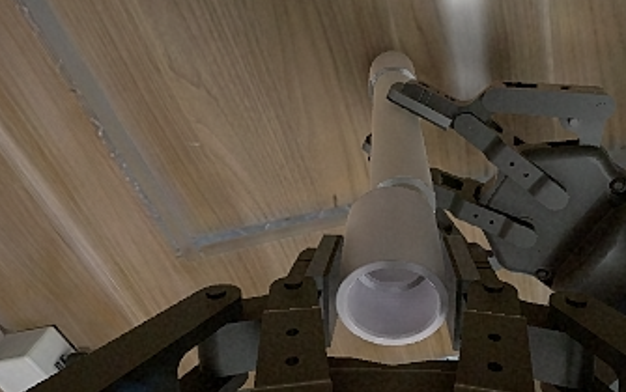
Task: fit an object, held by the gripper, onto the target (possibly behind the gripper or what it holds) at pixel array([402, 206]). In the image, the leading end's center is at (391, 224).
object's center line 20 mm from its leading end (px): (391, 256)
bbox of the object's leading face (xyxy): [347, 185, 435, 259]
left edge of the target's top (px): (368, 208)
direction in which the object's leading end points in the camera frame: [0.05, -0.49, 0.87]
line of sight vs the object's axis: 33 degrees
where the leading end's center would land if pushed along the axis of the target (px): (390, 209)
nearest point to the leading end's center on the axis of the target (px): (403, 220)
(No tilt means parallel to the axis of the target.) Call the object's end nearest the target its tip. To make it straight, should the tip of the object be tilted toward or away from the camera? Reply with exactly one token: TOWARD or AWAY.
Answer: TOWARD
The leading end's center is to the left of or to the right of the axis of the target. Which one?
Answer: left
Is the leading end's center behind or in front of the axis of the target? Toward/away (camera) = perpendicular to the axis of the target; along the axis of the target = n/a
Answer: behind
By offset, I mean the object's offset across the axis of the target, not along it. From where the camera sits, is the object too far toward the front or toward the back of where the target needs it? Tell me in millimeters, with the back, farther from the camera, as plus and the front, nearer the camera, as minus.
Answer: +1.4 mm
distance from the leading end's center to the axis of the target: 4.8 mm
